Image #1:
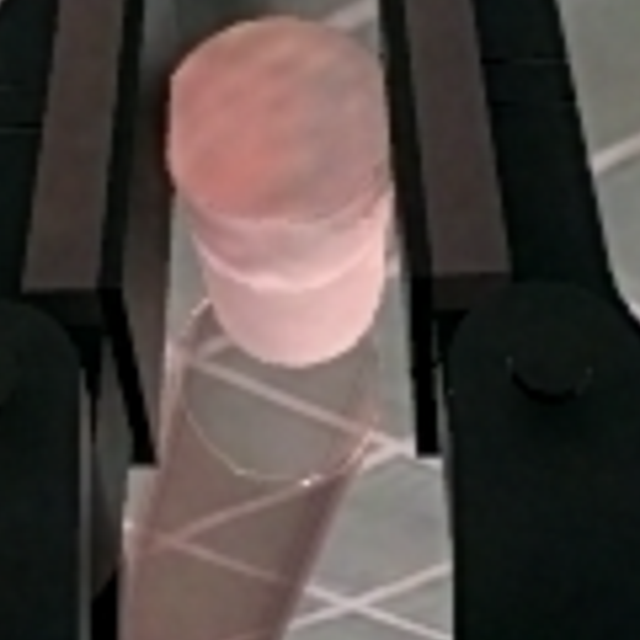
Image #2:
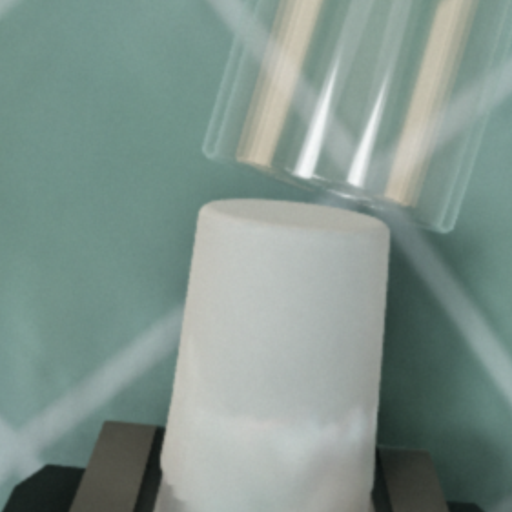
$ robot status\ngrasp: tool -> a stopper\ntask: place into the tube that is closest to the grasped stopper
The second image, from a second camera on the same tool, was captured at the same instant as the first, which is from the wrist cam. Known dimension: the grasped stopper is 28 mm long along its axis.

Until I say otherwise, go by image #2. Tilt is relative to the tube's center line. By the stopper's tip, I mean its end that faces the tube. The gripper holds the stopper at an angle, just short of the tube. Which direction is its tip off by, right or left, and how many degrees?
Left, 11 degrees

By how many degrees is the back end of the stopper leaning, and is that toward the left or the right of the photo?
11°, toward the right.

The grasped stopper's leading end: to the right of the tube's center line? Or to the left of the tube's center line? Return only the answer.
left

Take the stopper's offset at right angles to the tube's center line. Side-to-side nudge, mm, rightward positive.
2 mm

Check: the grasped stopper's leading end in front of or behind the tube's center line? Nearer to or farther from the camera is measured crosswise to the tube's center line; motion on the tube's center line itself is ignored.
behind

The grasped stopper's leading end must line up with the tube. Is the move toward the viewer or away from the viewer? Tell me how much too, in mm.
7 mm toward

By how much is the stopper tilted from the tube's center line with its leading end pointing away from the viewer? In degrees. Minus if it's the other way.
-4

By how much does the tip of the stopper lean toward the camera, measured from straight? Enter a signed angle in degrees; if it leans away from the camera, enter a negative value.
4°
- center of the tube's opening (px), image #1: (279,373)
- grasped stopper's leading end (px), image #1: (295,286)
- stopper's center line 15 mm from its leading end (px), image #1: (286,198)
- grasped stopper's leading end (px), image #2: (295,212)
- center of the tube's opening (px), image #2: (326,190)
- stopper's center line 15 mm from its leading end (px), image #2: (277,385)
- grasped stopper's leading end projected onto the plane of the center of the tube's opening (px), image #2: (305,179)
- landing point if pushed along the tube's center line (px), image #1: (291,300)
